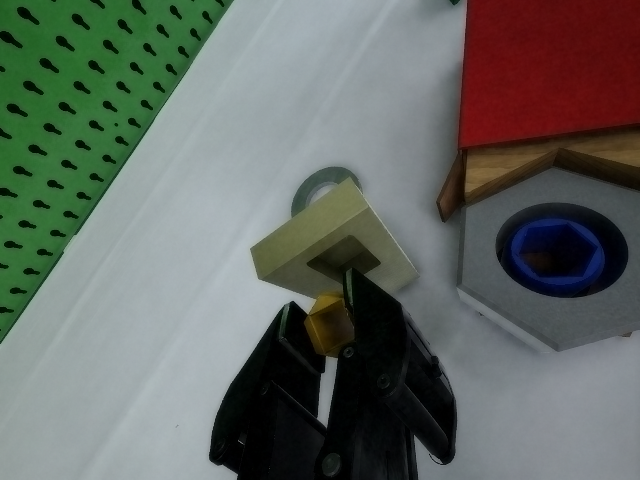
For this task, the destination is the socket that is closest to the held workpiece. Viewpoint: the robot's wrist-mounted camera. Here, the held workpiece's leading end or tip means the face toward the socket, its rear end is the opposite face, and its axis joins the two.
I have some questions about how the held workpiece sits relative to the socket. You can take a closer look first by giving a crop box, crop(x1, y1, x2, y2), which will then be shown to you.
crop(200, 160, 440, 400)
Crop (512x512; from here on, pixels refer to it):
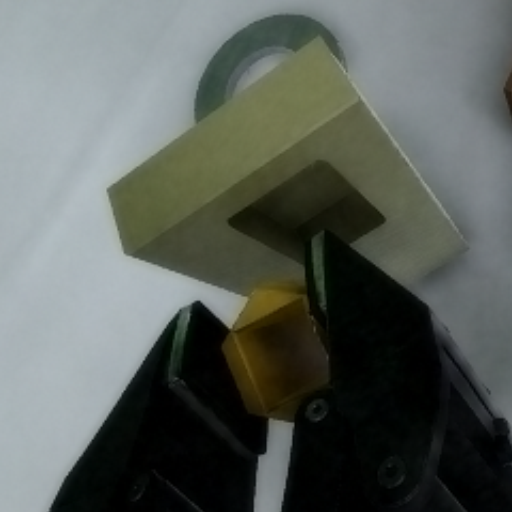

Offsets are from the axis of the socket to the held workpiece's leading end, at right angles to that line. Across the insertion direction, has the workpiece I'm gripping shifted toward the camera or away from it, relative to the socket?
It has shifted toward the camera.

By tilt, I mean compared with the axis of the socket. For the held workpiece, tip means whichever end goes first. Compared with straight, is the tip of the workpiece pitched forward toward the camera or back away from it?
The tip is pitched forward toward the camera.

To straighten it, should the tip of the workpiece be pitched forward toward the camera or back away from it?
The tip should be pitched back away from the camera.

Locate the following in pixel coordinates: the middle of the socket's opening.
x=314, y=221

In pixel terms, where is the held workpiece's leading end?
x=293, y=280

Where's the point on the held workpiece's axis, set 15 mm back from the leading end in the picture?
x=321, y=339

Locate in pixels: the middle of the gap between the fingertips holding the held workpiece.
x=286, y=313

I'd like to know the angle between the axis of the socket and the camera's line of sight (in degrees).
64 degrees

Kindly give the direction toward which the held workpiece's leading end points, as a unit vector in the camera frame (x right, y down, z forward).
[-0.41, -0.86, 0.31]

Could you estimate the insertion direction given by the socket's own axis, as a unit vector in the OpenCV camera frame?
[-0.35, -0.76, 0.54]

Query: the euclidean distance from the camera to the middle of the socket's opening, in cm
14.9 cm

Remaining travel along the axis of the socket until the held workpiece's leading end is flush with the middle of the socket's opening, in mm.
13.5 mm

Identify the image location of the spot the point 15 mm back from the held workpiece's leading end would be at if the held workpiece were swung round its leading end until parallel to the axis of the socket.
x=319, y=337

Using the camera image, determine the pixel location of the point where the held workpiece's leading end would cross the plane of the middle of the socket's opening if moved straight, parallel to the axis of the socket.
x=272, y=233
